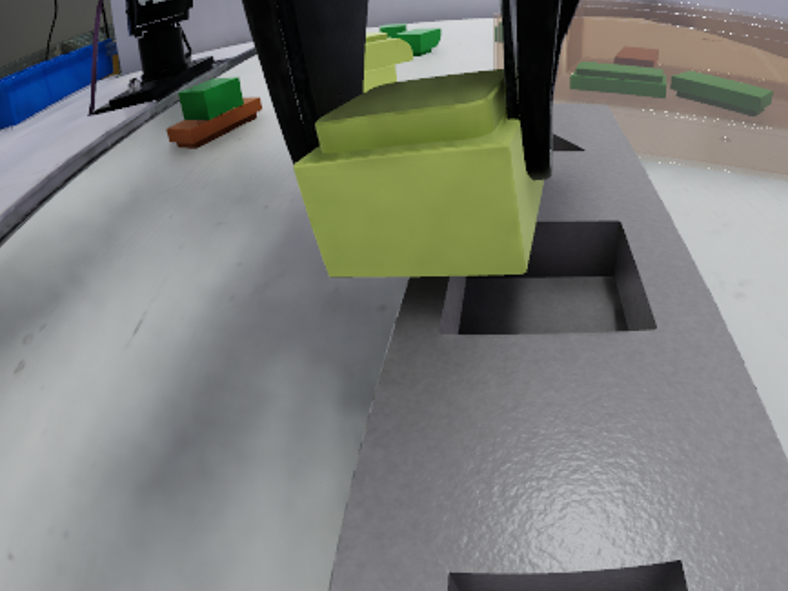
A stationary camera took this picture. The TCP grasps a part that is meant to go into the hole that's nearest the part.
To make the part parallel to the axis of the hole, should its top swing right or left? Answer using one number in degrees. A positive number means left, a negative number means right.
-6
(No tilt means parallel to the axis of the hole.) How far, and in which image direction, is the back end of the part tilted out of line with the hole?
6° to the left
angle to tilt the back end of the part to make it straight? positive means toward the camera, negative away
+3°
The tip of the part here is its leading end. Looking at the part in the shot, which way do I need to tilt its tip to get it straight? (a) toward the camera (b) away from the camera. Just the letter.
b
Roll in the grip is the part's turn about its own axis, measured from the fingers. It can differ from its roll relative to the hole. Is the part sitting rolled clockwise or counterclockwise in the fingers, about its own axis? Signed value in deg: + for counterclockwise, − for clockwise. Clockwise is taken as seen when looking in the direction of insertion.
-5
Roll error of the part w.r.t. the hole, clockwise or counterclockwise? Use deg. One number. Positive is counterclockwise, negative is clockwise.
-7
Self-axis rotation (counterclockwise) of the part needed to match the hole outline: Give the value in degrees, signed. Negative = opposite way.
7
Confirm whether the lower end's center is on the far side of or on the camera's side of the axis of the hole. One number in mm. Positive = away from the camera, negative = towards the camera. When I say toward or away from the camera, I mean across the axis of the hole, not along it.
4.5
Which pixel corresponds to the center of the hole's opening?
(544, 268)
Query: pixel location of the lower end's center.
(446, 225)
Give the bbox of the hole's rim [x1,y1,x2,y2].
[438, 220, 658, 334]
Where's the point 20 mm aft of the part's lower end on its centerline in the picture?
(424, 114)
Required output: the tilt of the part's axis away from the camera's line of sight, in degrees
64 degrees
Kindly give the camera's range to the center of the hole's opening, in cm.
8.3 cm
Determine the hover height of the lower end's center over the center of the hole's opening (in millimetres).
7.0 mm
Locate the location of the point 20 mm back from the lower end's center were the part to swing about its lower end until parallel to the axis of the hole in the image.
(436, 115)
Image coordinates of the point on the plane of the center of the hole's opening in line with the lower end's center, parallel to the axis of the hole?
(449, 258)
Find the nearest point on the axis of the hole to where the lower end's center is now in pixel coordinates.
(545, 234)
